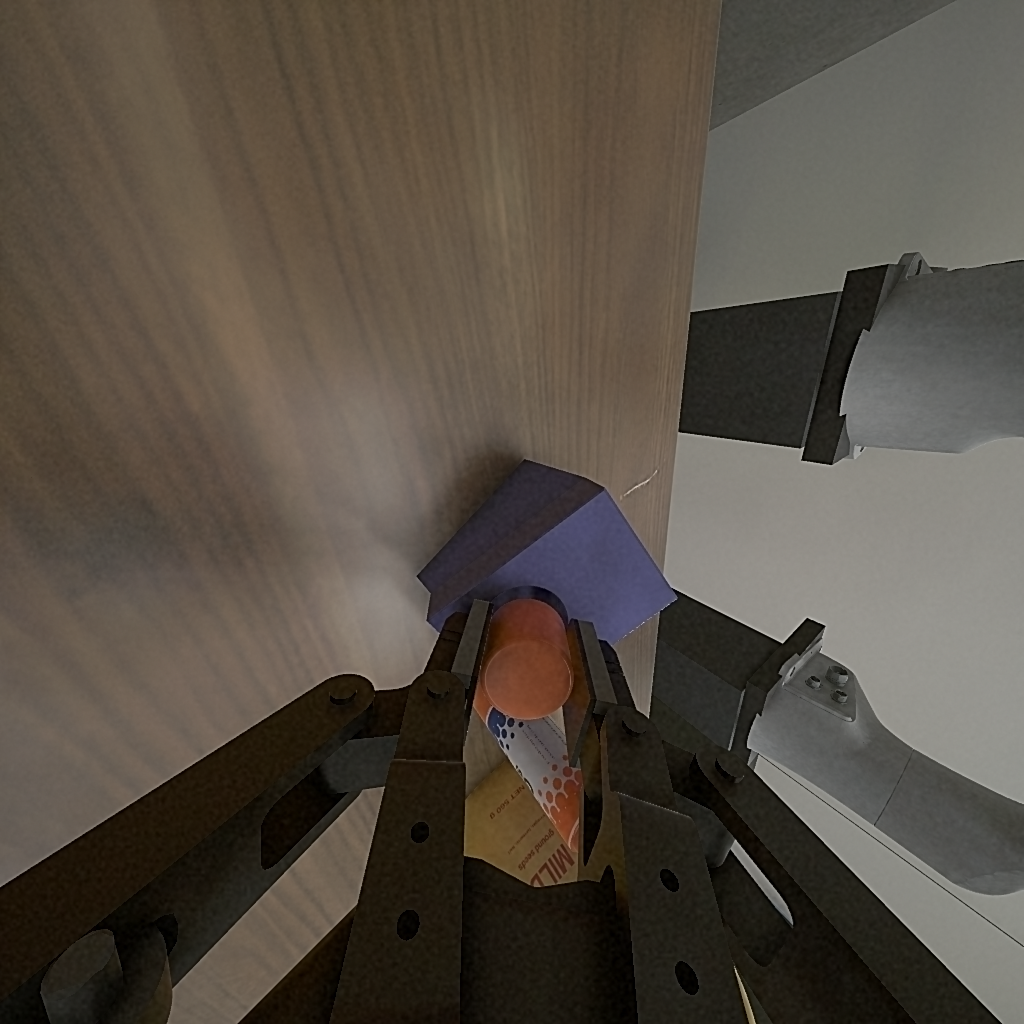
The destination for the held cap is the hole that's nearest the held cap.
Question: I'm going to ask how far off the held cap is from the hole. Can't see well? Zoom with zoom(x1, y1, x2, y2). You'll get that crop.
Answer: zoom(450, 570, 610, 730)
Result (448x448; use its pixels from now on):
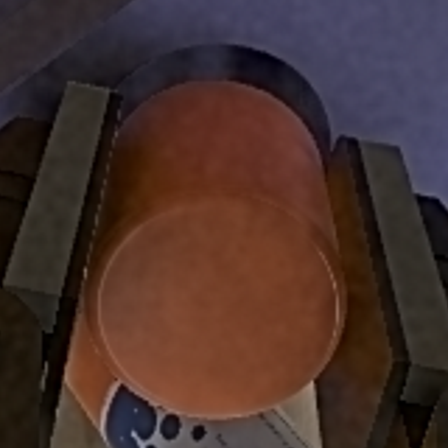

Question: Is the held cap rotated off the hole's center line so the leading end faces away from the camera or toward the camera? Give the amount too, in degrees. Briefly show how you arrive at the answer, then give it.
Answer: Leading end at [213, 180]
20 mm back along its center line: [213, 282]
If it were straight, that would be at [246, 290]
The difference has a component of 16.1 px toward the camera
At about 7.82 px/mm, that's 16.1 / 7.82 = 2.1 mm
Its back end leans asin(2.1 / 20) = 6° that way, so its leading end points away from the camera
=> away, 6°

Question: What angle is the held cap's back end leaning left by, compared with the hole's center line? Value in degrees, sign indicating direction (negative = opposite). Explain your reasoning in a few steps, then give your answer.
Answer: Leading end at [213, 180]
20 mm back along its center line: [213, 282]
If it were straight, that would be at [246, 290]
The difference has a component of 28.8 px left
At about 9.45 px/mm, that's 28.8 / 9.45 = 3.0 mm
Its back end leans asin(3.0 / 20) = 9° that way, so its leading end points right
=> +9

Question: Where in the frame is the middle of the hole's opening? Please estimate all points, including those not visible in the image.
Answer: [208, 158]

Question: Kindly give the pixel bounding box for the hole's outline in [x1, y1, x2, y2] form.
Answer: [82, 43, 330, 267]

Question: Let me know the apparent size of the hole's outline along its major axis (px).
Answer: 253 px

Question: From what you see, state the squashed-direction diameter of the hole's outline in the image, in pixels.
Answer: 218 px

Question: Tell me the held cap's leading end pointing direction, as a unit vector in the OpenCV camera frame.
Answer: [0.04, -0.20, 0.98]

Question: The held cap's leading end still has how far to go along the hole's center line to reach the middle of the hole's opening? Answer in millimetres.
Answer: 4.2 mm

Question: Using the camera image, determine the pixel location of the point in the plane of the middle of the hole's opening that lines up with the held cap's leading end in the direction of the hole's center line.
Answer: [207, 161]
